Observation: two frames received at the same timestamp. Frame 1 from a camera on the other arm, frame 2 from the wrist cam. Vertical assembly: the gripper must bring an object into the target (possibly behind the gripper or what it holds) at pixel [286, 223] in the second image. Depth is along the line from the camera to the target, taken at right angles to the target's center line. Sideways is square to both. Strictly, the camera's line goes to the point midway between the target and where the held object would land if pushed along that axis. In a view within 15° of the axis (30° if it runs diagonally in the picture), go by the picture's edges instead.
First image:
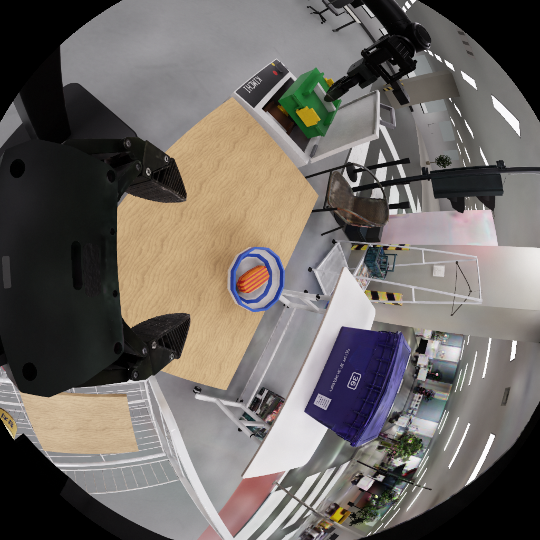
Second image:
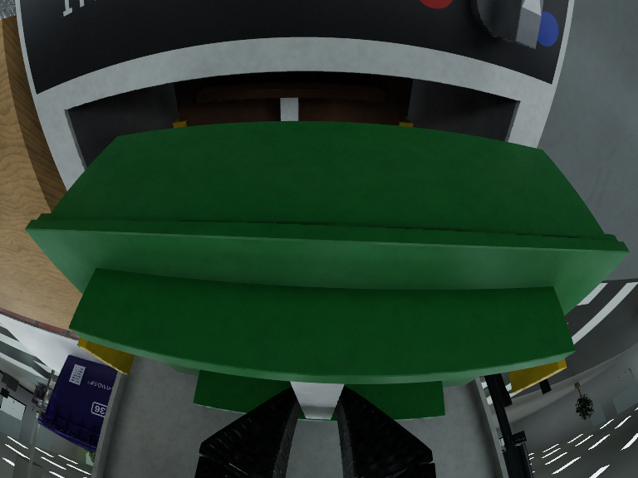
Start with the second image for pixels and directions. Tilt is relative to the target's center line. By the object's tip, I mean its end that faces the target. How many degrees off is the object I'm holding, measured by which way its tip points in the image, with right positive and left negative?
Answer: 5°

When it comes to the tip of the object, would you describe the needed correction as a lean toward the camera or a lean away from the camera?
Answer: Away

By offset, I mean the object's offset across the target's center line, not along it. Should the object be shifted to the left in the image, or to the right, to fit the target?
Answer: It should be shifted to the left.

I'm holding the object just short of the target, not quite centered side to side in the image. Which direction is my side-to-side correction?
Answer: Leftward.

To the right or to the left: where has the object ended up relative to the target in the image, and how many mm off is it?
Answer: To the right, 22.3 mm
